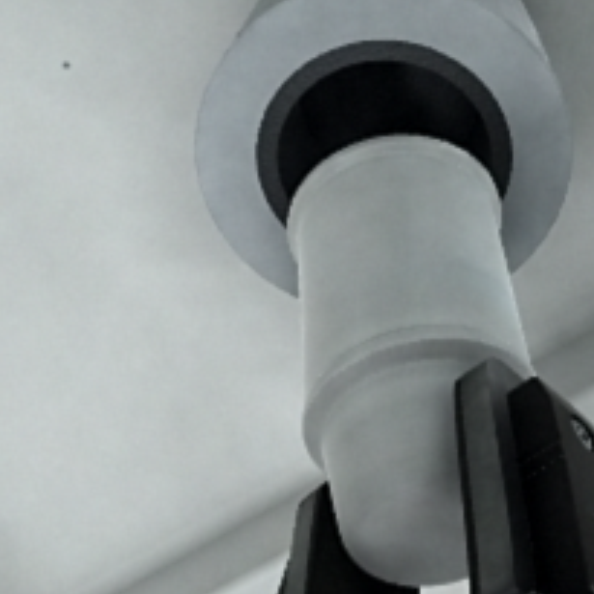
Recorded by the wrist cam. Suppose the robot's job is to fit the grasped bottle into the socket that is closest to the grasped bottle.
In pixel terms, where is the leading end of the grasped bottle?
(395, 220)
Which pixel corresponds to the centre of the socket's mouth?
(384, 160)
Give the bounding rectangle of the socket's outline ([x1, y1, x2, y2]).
[276, 59, 491, 253]
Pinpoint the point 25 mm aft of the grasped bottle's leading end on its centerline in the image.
(407, 308)
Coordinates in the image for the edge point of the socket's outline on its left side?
(276, 155)
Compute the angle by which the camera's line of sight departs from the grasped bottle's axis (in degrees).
42
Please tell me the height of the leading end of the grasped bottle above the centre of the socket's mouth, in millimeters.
7.9
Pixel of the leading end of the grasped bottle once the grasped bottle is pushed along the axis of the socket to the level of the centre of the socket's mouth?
(396, 202)
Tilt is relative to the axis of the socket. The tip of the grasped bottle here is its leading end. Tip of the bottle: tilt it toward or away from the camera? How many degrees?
Away, 10°
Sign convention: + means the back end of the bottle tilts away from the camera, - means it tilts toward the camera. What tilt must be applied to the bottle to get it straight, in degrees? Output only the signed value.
-10
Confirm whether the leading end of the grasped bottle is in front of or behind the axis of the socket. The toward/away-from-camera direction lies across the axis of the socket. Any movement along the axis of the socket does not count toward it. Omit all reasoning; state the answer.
Behind
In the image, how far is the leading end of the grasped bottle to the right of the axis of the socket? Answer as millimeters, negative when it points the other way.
3.1
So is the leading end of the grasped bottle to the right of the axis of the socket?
Yes
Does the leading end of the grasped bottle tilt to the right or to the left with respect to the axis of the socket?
Left
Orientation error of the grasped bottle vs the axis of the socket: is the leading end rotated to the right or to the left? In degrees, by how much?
7° left
